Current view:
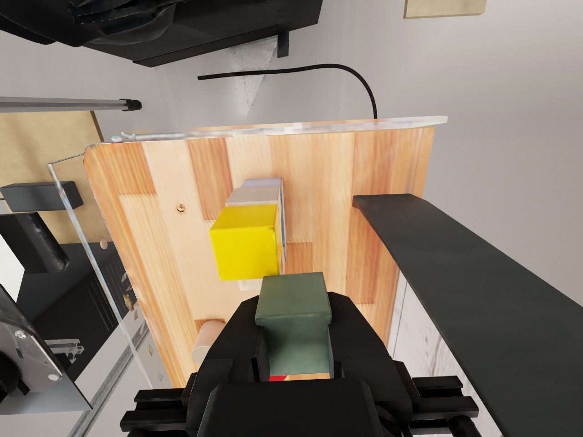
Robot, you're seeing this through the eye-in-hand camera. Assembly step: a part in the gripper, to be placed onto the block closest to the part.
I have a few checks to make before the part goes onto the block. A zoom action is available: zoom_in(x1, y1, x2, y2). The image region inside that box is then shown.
zoom_in(200, 160, 420, 380)
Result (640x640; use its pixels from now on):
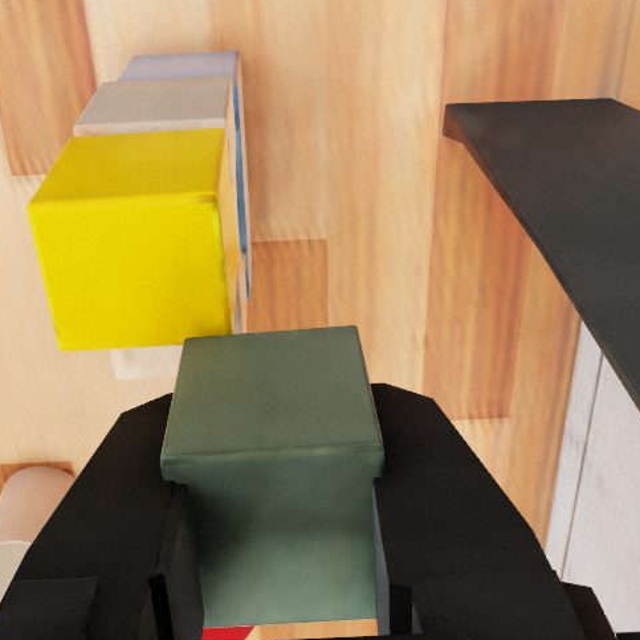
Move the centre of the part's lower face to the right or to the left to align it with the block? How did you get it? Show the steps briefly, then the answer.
Leading end at (277, 405), block at (173, 321)
Gap along the axis ≈ 31.9 mm
Pushed straight on, it lands at (273, 297)
Its miss has a component of 98.2 px to the right
Scale that way ≈ 4.74 px/mm
Offset = 98.2 / 4.74 = 20.7 mm
So: Left
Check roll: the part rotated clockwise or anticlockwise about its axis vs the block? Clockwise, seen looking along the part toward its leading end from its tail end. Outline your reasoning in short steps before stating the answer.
Across its leading end, its midline runs from (194, 411) to (361, 399)
Matched to the block, that would run from (194, 408) to (361, 402)
So it's rolled about 2° anticlockwise
So: Anticlockwise
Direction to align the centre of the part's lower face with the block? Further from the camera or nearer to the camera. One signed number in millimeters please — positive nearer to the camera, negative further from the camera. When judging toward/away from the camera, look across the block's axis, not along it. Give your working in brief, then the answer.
Leading end at (277, 405), block at (173, 321)
Gap along the axis ≈ 31.9 mm
Pushed straight on, it lands at (273, 297)
Its miss has a component of 30.8 px nearer to the camera
Scale that way ≈ 3.9 px/mm
Offset = 30.8 / 3.9 = 7.9 mm
So: -7.9
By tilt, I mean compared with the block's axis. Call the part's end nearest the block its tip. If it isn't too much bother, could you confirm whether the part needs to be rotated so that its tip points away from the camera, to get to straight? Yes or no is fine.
No
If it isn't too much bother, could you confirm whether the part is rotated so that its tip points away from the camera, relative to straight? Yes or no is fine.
Yes
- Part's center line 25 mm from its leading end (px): (280, 523)
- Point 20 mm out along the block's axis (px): (162, 386)
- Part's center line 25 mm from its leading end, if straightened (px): (282, 536)
